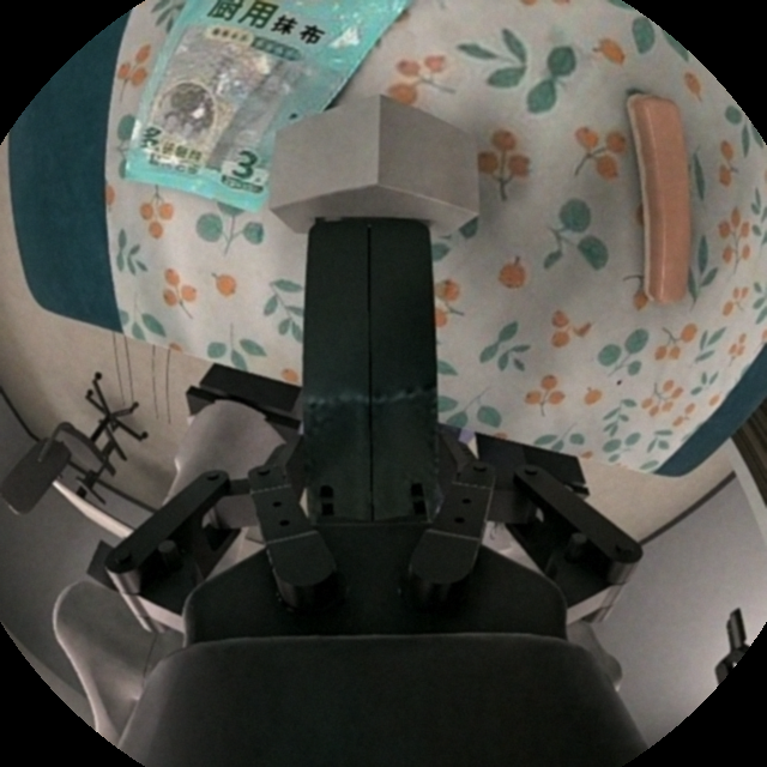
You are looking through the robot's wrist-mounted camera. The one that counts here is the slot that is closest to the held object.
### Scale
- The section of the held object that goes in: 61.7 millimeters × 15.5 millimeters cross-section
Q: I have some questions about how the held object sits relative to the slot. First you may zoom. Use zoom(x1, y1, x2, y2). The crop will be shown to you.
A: zoom(70, 180, 530, 640)
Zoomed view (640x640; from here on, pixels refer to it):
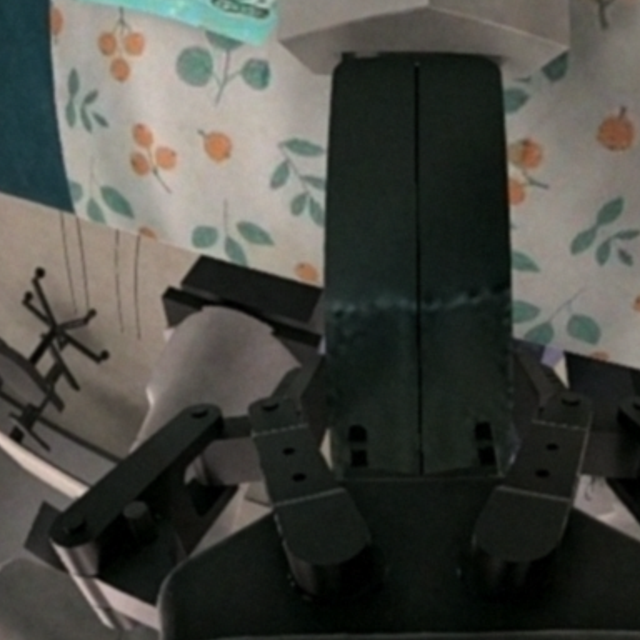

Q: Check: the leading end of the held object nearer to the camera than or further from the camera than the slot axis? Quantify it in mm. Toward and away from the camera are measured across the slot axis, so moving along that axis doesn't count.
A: Can't tell exactly from this view: probably between 3.0 mm nearer and 9.0 mm further. I'd look again from closer, or from another side.

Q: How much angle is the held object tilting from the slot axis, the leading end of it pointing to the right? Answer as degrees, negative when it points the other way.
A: -1

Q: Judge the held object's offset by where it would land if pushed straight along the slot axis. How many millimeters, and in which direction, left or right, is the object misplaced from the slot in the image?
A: 1.9 mm, left

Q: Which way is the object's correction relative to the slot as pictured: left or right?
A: Right

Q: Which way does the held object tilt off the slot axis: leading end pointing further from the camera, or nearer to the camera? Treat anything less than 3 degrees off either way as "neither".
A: Further

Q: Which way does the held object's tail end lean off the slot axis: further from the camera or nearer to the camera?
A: Nearer

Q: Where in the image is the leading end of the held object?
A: (417, 66)

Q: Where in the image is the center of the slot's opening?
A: (422, 57)

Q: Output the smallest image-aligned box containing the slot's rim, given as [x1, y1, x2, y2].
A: [332, 52, 511, 67]

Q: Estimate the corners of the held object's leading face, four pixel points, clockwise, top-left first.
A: (340, 58), (493, 58), (486, 77), (346, 78)

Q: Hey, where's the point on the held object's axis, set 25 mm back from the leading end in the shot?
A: (416, 124)

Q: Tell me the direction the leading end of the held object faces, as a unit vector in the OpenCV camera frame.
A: [-0.01, -1.00, 0.04]

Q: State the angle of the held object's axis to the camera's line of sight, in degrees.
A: 59

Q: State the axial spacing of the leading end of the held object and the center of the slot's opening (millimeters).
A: 3.7

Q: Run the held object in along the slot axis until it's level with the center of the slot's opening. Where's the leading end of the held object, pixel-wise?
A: (417, 57)

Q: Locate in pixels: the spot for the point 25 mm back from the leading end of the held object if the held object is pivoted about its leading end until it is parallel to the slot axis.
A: (415, 129)

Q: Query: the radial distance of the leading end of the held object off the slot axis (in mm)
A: 1.9
